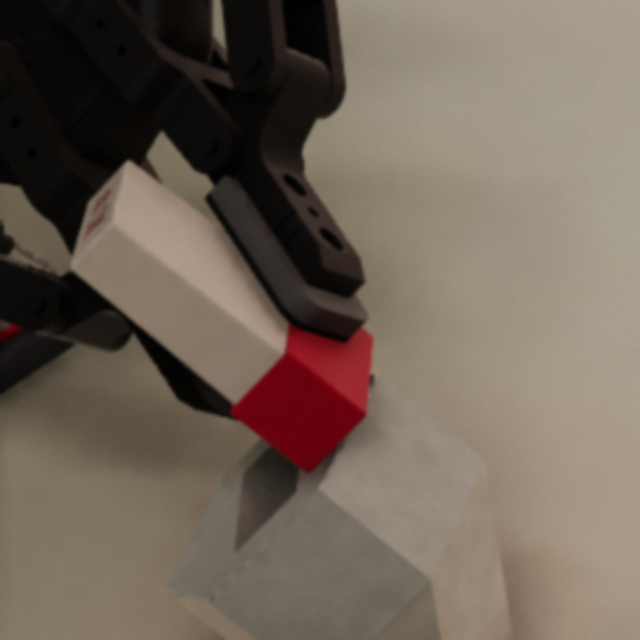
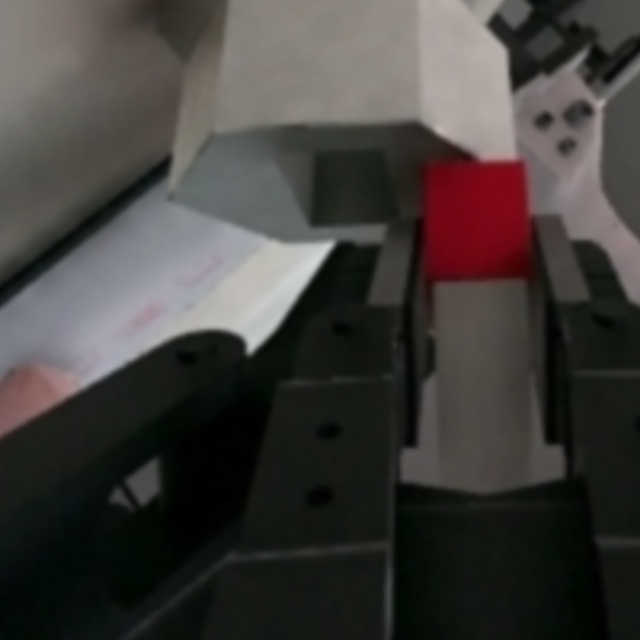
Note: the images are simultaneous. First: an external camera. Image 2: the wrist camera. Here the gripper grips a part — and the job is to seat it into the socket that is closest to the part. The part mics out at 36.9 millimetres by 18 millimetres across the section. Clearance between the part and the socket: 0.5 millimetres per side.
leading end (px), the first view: (342,405)
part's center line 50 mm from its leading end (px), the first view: (152,254)
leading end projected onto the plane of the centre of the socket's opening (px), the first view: (347,409)
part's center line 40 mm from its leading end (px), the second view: (481,424)
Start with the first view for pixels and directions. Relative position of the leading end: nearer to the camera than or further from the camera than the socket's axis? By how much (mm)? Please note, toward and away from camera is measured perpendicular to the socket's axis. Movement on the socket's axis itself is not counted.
nearer, 12 mm
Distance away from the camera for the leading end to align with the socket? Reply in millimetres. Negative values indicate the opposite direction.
12
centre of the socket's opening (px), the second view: (343,192)
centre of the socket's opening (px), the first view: (269,482)
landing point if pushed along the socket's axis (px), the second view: (471,191)
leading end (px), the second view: (472,198)
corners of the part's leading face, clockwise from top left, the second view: (423,161), (525,158), (512,228), (427,231)
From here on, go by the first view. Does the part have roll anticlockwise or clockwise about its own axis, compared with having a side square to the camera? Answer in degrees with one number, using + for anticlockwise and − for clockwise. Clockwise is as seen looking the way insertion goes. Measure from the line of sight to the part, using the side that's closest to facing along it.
-22
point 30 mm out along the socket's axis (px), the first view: (157,393)
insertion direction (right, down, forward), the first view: [0.73, 0.62, 0.29]
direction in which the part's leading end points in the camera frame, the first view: [0.74, 0.61, 0.29]
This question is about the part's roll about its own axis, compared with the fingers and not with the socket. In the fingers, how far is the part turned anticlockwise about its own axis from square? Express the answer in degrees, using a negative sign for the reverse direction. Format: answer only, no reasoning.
-1
